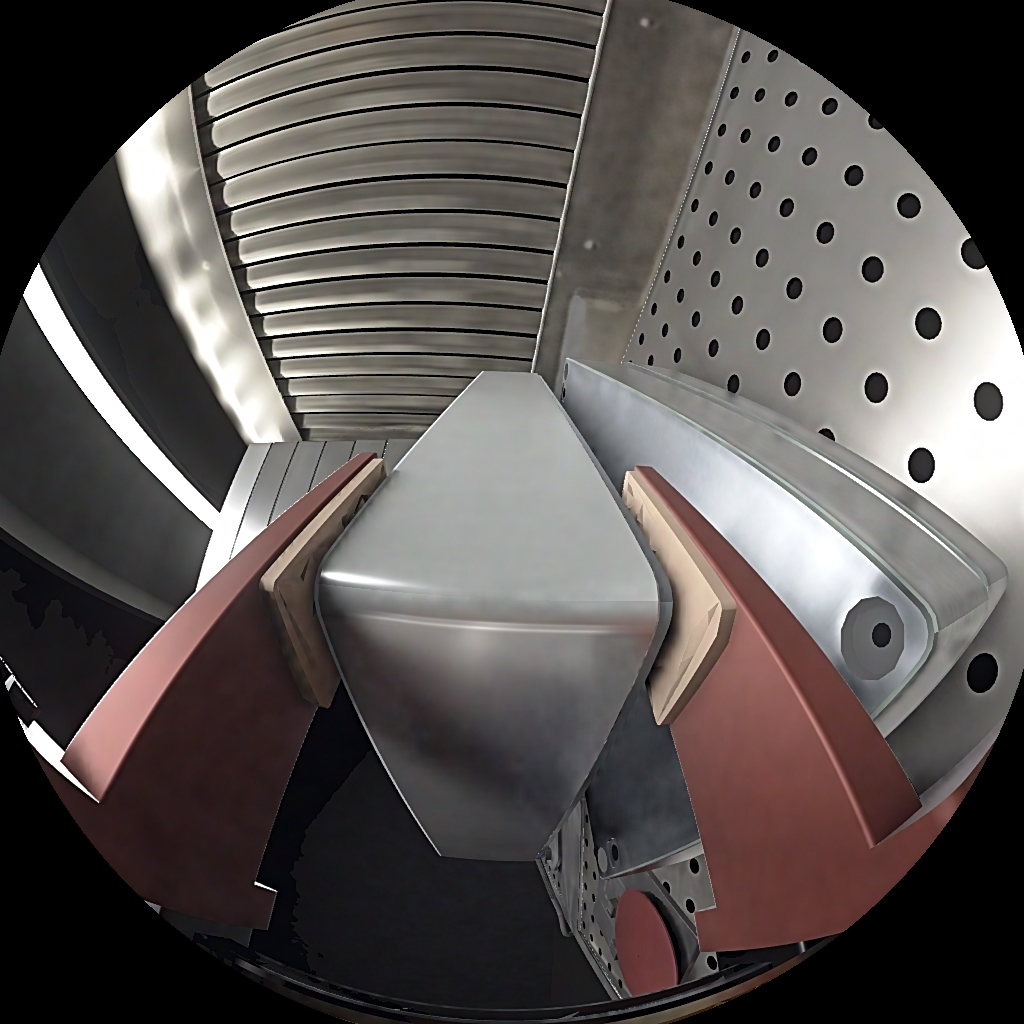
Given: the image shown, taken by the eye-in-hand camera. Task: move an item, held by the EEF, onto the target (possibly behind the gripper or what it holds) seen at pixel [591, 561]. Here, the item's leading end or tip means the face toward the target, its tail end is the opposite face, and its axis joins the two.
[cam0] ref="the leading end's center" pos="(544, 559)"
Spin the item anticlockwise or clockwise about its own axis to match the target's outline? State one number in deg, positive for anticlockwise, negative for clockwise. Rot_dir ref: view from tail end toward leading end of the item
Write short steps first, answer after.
Across its leading end, its midline runs from (531, 660) to (559, 403)
Matched to the target, that would run from (531, 657) to (560, 404)
So it's rolled about 2° anticlockwise
=> -2
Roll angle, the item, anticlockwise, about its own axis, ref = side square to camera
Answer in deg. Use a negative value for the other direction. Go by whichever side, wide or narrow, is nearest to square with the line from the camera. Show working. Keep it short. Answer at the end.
Across its leading end, its midline runs from (531, 660) to (559, 403)
Square to the camera, that would run from (536, 706) to (548, 413)
So it's rolled about 34° clockwise
=> -34
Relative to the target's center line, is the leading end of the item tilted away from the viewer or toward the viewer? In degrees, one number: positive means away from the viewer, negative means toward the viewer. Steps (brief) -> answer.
If it were straight, the item would be seen about 79° from end-on
It's seen about 84° from end-on
Its tail end leans 84 - 79 = 5° away from the viewer, so its leading end points toward the viewer
=> -5
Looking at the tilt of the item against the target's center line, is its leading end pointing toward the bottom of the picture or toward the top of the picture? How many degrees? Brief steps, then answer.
Leading end at (544, 559)
30 mm back along its center line: (484, 557)
If it were straight, that would be at (484, 557)
The difference has a component of 0.1 px toward the top of the picture
At about 2.0 px/mm, that's 0.1 / 2.0 = 0.0 mm
Its tail end leans asin(0.0 / 30) = 0° that way
=> 0°
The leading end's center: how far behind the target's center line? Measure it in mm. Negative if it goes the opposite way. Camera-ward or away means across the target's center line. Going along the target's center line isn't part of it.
20.4
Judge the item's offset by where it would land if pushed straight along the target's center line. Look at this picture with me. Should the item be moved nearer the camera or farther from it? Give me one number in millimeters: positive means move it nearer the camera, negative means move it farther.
+20.4 mm
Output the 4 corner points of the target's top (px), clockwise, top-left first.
(565, 356), (952, 630), (599, 882), (537, 549)
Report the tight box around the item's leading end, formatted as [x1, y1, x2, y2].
[526, 374, 679, 859]
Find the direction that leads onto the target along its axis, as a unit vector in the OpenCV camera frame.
[0.99, 0.05, 0.09]
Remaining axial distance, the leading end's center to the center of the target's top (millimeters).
18.2 mm
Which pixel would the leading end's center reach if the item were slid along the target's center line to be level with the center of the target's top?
(578, 560)
